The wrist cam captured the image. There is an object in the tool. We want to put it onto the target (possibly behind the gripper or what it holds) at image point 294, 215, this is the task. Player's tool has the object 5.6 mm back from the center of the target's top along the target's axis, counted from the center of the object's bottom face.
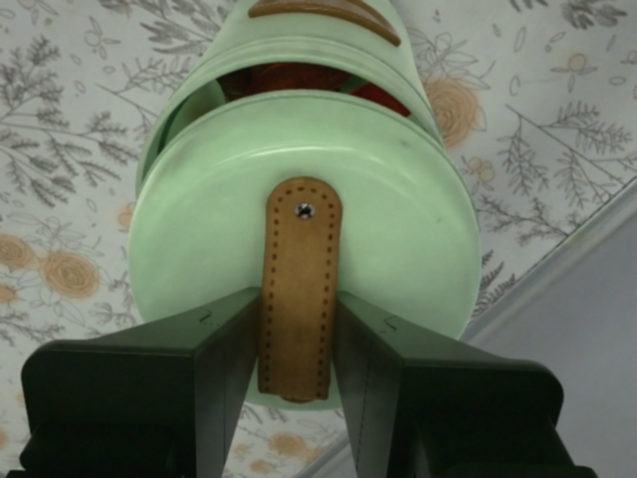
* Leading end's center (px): (305, 253)
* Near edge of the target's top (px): (311, 54)
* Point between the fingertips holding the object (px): (302, 300)
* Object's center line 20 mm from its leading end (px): (302, 291)
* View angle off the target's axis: 30 deg
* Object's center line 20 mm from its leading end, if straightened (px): (302, 290)
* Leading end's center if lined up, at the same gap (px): (293, 223)
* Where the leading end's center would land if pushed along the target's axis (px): (306, 244)
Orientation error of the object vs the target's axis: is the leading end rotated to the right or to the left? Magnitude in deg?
1 deg left
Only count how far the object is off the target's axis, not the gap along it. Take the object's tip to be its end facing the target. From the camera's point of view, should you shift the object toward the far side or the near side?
The near side
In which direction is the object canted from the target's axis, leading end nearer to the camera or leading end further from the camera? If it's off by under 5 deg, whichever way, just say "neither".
neither
